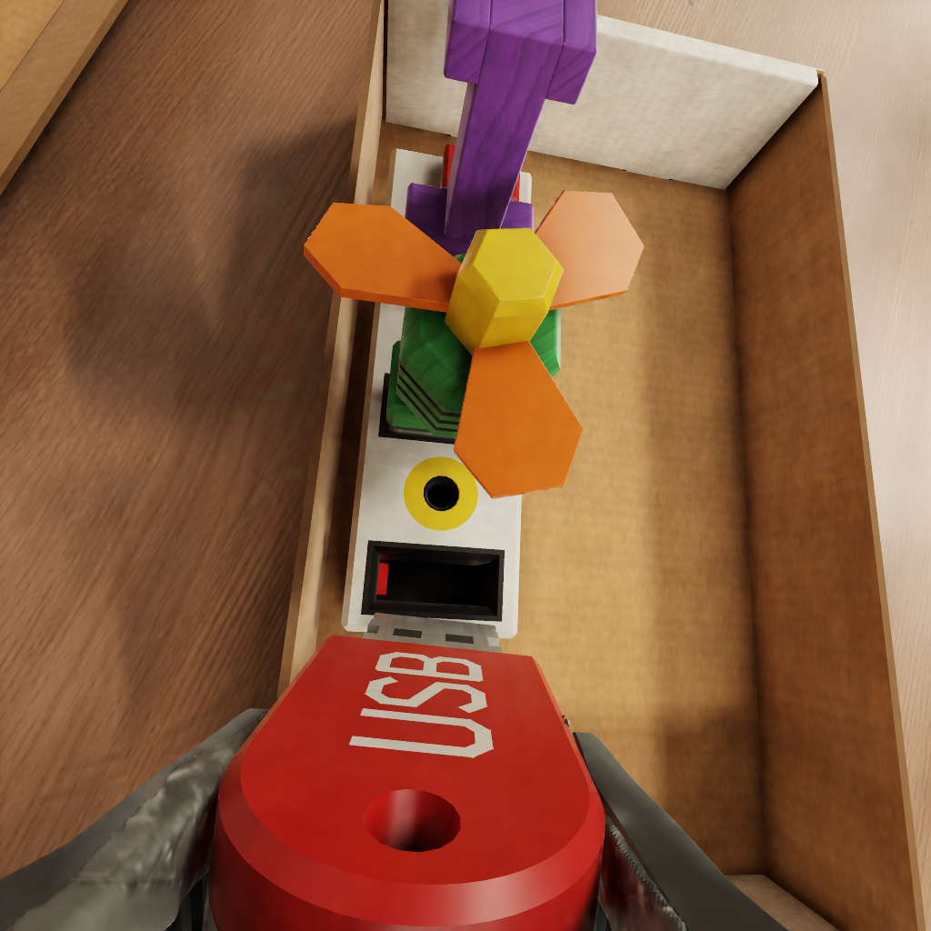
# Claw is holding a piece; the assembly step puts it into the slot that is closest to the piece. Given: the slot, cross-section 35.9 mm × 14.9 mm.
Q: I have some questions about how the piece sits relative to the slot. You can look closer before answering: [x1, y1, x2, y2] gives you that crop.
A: [170, 411, 690, 931]
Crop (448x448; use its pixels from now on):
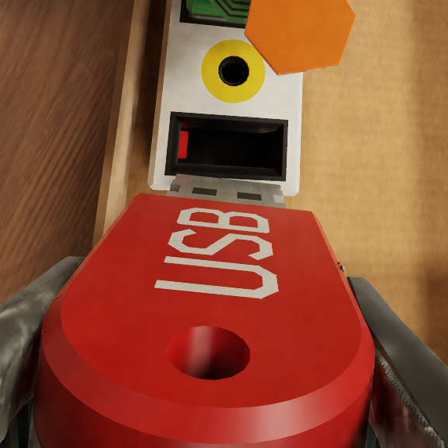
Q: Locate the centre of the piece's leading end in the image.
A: (226, 197)
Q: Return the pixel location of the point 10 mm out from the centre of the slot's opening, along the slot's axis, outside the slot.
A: (232, 146)
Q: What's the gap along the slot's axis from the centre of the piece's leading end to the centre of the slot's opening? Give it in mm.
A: Hard to tell from nearly end-on: probably 7 to 25 mm. A side view would help.
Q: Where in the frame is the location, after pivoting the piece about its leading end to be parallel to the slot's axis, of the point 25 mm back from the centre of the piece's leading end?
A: (237, 205)
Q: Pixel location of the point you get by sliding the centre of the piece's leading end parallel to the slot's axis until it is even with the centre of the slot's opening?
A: (223, 195)
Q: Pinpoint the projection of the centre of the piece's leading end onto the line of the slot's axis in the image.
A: (232, 146)
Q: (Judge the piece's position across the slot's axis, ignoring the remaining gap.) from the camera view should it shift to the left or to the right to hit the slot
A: to the right
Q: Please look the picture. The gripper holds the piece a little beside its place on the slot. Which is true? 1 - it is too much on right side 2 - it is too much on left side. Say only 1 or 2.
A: 2
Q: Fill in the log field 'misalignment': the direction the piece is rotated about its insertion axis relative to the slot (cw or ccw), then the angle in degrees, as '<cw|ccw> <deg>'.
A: cw 2.0
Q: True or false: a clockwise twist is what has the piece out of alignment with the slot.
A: True
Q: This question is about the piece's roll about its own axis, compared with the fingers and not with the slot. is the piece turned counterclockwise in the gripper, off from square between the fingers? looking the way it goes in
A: no
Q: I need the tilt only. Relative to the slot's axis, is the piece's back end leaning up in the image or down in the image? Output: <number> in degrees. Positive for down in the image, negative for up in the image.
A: 12.0
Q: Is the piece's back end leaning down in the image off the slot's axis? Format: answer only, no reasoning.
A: yes
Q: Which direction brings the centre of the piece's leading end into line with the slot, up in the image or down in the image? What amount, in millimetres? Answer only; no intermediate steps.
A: 16.5 mm up
